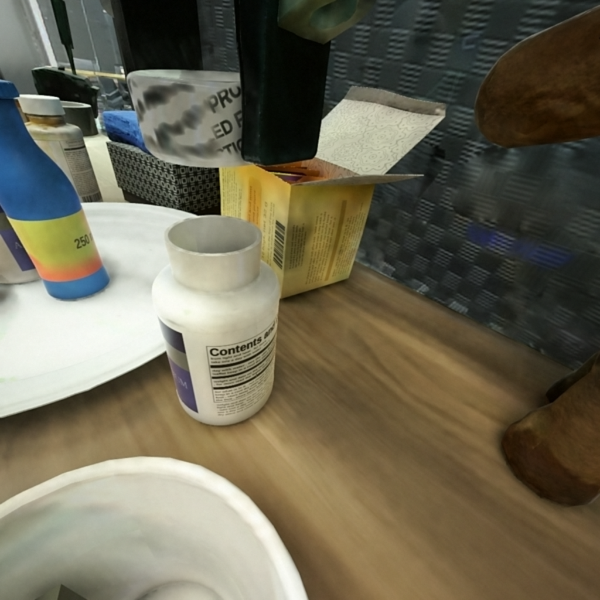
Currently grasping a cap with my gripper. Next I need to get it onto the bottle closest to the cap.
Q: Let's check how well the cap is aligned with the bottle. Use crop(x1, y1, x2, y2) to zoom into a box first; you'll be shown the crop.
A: crop(90, 20, 350, 280)
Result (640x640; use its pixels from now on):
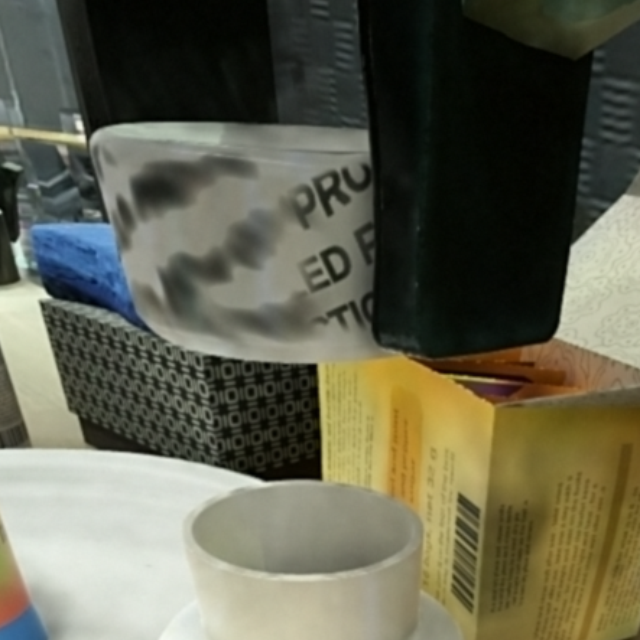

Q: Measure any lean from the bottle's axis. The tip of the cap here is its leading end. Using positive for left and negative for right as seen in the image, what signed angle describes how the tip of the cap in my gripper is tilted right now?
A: -4°

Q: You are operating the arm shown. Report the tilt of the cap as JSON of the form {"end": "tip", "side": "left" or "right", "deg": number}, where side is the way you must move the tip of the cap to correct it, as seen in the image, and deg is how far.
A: {"end": "tip", "side": "left", "deg": 4}

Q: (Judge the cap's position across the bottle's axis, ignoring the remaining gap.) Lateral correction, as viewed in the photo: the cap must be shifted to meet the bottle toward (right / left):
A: Left

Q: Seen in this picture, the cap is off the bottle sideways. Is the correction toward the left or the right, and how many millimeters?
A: Toward the left, 3 mm

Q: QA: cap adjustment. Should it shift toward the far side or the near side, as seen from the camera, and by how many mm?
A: Near side, 5 mm

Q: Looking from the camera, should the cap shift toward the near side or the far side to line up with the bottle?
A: Near side

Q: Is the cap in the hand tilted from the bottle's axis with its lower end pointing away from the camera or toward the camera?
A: Away
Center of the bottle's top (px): (307, 523)
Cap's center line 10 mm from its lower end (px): (303, 216)
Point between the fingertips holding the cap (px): (325, 325)
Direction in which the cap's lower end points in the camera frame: [-0.05, 0.75, 0.66]
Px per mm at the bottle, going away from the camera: 3.2

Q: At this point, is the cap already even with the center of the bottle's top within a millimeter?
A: No
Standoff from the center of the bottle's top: 2.4 cm
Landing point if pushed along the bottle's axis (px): (329, 509)
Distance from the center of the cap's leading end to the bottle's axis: 0.5 cm
